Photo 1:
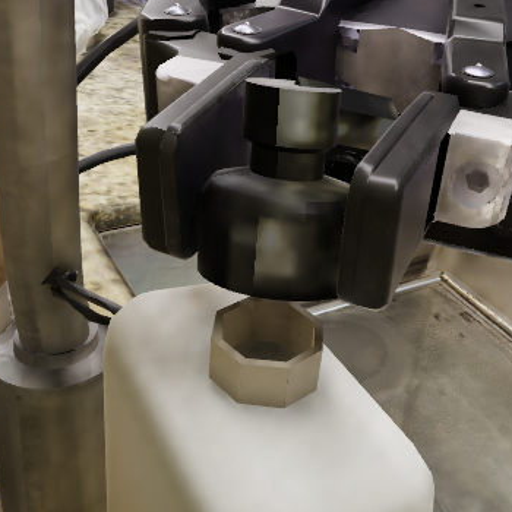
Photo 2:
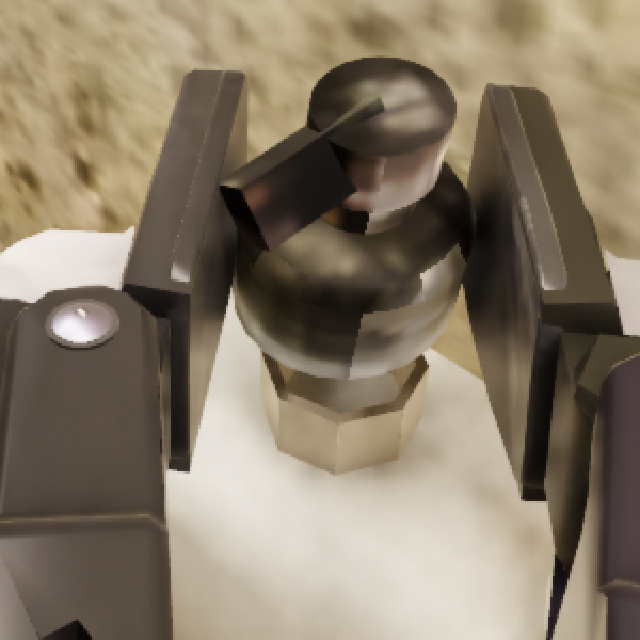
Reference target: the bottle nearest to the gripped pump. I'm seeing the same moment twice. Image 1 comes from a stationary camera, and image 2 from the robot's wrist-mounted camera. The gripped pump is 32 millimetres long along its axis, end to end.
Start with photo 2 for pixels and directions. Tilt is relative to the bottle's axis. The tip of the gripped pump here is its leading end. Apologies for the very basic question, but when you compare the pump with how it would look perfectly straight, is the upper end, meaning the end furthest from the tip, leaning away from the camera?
No
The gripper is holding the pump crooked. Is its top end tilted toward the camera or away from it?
toward
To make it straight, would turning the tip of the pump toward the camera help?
Yes
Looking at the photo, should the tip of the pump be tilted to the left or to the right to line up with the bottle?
To the right.
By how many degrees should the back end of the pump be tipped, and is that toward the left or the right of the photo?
5°, toward the left.
